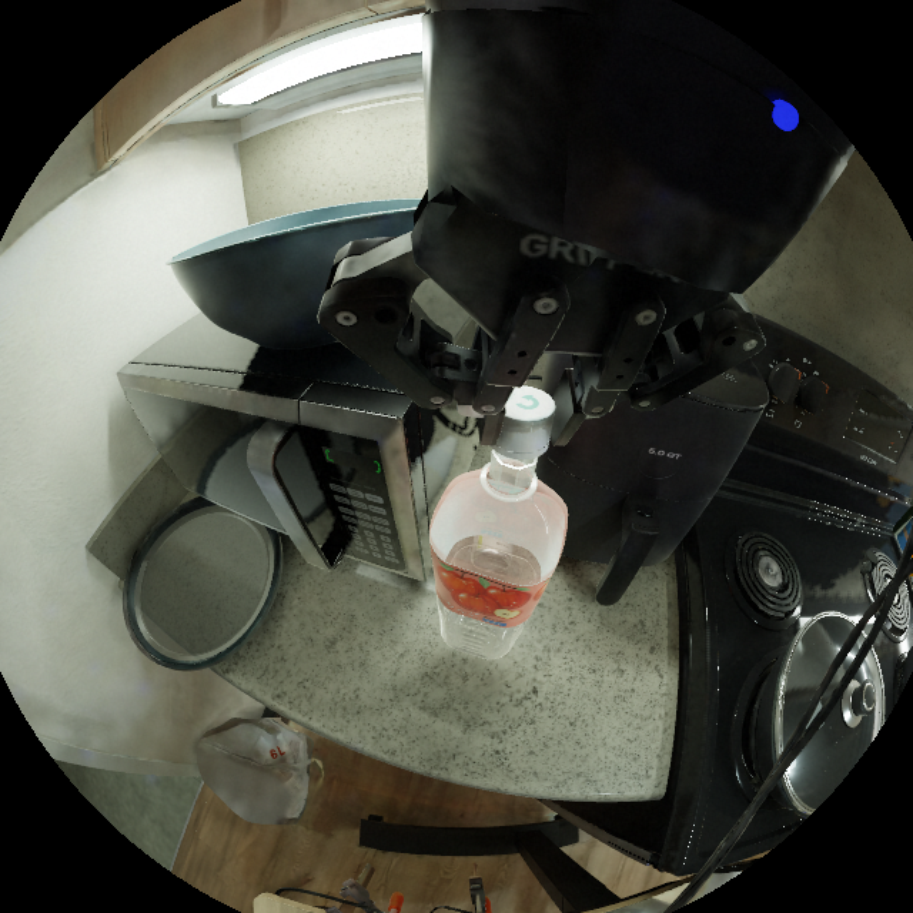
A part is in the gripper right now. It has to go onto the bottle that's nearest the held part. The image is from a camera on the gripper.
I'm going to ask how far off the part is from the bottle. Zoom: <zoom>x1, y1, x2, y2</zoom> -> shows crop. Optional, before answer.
<zoom>440, 350, 590, 500</zoom>
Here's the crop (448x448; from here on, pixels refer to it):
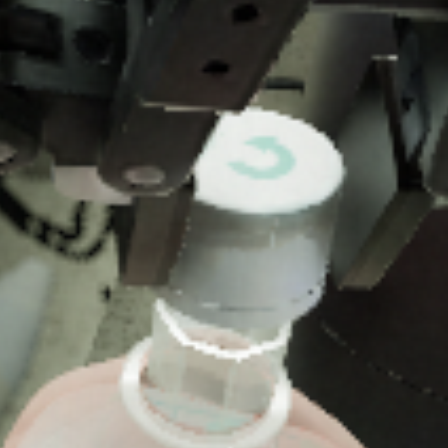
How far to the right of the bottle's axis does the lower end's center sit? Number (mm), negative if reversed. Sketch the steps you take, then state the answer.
Lower end at (233, 268), bottle at (227, 306)
Gap along the axis ≈ 9.2 mm
Pushed straight on, it lands at (226, 307)
Its miss has a component of 0.3 px left
Scale that way ≈ 5.7 px/mm
Offset = 0.3 / 5.7 = 0.1 mm
Answer: -0.1
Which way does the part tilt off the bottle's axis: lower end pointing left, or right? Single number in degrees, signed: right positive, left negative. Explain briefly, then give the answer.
Lower end at (233, 268)
20 mm back along its center line: (247, 170)
If it were straight, that would be at (249, 172)
The difference has a component of 2.3 px left
At about 6.39 px/mm, that's 2.3 / 6.39 = 0.4 mm
Its tail end leans asin(0.4 / 20) = 1° that way, so its lower end points right
Answer: 1
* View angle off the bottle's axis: 47 deg
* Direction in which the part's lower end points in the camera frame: [0.00, 0.72, 0.69]
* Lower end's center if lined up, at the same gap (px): (234, 267)
